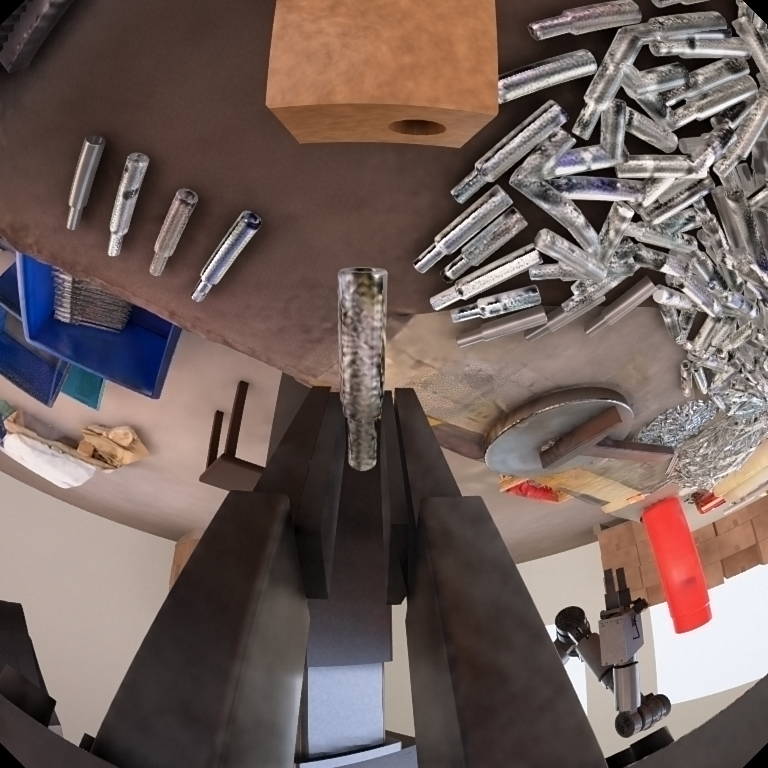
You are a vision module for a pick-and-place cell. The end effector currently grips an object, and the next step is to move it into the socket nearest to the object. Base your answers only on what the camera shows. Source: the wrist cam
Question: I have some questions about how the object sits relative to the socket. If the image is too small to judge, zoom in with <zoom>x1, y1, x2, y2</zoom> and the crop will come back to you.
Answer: <zoom>100, 0, 570, 470</zoom>
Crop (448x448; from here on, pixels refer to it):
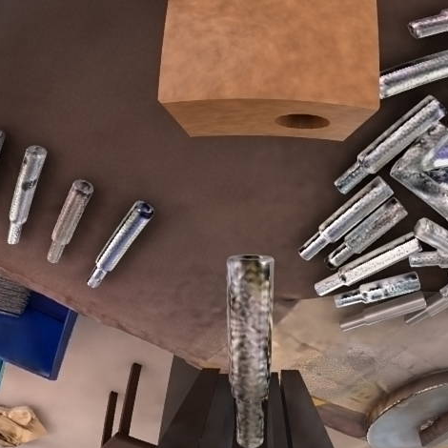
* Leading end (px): (250, 257)
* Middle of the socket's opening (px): (302, 121)
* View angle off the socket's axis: 73°
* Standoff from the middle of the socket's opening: 0.0256 m
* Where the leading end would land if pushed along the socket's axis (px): (253, 124)
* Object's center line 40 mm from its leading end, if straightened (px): (249, 436)
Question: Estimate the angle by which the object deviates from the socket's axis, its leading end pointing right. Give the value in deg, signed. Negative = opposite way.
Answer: 0
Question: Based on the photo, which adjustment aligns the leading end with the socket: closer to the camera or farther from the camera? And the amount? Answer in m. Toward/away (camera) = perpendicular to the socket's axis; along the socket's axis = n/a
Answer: Closer, 0.0027 m
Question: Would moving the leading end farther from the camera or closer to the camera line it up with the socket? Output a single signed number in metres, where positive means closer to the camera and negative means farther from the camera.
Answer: 0.0027
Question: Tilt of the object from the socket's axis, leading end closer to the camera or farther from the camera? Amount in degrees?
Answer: Closer, 1°
